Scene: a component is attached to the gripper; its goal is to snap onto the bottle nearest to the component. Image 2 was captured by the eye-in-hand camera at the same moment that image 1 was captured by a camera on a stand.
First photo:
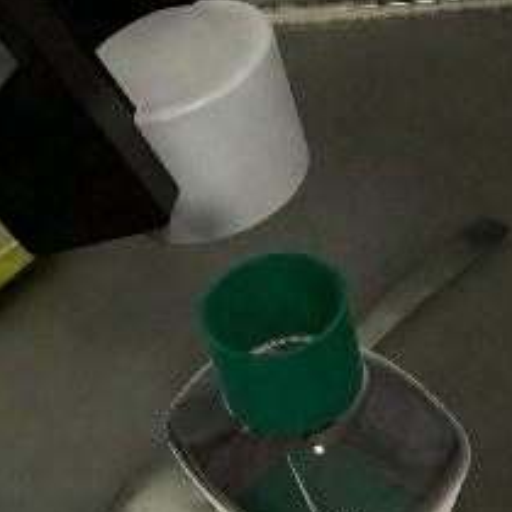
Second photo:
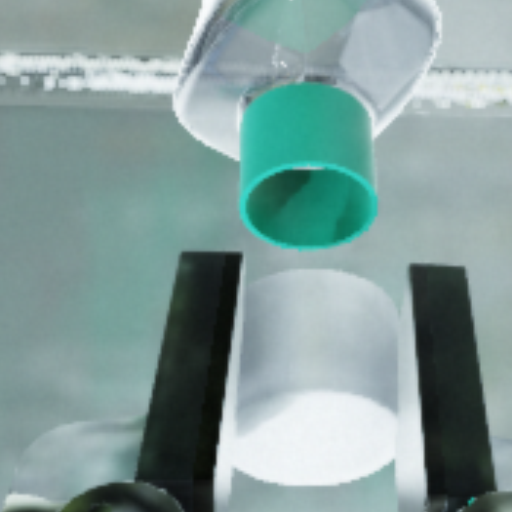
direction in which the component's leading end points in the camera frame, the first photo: [0.36, 0.67, 0.65]
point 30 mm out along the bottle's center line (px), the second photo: [315, 387]
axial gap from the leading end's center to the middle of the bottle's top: 22.0 mm
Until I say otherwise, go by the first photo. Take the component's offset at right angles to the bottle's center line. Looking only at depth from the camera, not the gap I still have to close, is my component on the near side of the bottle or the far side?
It's on the far side.
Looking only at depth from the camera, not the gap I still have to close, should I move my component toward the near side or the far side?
Toward the near side.
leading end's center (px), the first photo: [214, 179]
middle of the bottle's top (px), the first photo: [271, 303]
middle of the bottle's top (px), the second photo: [309, 208]
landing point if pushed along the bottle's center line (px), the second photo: [306, 195]
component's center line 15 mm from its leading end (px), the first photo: [177, 77]
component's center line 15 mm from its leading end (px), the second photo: [313, 421]
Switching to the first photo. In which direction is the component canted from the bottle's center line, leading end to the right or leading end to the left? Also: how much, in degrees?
right, 3°
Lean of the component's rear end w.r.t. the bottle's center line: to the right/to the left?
left
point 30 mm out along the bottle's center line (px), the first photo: [222, 123]
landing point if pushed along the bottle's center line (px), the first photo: [250, 305]
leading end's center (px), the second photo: [310, 324]
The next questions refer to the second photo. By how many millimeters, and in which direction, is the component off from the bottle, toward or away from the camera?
2.9 mm toward the camera
